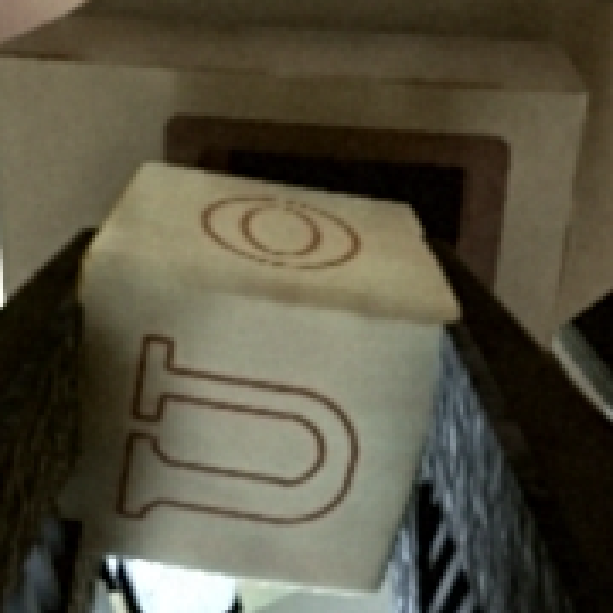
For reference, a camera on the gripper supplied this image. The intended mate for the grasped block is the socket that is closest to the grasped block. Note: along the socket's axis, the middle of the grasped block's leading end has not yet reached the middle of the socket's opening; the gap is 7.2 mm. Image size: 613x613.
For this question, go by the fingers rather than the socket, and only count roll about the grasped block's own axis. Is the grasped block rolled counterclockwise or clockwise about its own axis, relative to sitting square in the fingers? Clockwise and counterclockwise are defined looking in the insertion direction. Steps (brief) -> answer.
Across its leading end, its midline runs from (122, 284) to (387, 327)
Square in the fingers, that would run from (121, 299) to (390, 312)
So it's rolled about 7° clockwise
Answer: clockwise
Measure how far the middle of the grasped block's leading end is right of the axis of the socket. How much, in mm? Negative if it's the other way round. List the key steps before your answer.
Leading end at (255, 308), socket at (326, 284)
Gap along the axis ≈ 7.2 mm
Pushed straight in, it lands at (267, 280)
Its miss has a component of 57.3 px left
Scale that way ≈ 8.45 px/mm
Offset = 57.3 / 8.45 = 6.8 mm
Answer: -6.8
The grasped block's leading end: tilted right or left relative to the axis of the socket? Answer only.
left
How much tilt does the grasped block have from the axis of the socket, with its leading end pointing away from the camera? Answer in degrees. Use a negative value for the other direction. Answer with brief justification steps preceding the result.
Leading end at (255, 308)
30 mm back along its center line: (242, 448)
If it were straight, that would be at (183, 471)
The difference has a component of 37.1 px towards the camera
At about 8.97 px/mm, that's 37.1 / 8.97 = 4.1 mm
Its rear end leans asin(4.1 / 30) = 8° that way, so its leading end points away from the camera
Answer: 8
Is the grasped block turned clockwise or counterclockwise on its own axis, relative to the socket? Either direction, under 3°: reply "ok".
clockwise
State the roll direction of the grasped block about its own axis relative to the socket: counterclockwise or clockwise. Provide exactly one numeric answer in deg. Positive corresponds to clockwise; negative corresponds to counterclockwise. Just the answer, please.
8
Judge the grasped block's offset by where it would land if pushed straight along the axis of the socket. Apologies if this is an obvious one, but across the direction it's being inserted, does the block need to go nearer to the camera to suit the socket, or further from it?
nearer
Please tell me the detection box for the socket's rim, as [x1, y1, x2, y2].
[194, 146, 475, 405]
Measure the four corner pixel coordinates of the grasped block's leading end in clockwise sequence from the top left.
(141, 157), (416, 202), (358, 439), (106, 397)
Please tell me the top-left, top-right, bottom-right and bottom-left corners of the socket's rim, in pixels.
(196, 146), (475, 167), (445, 405), (194, 378)
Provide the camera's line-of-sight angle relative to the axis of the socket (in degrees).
28°
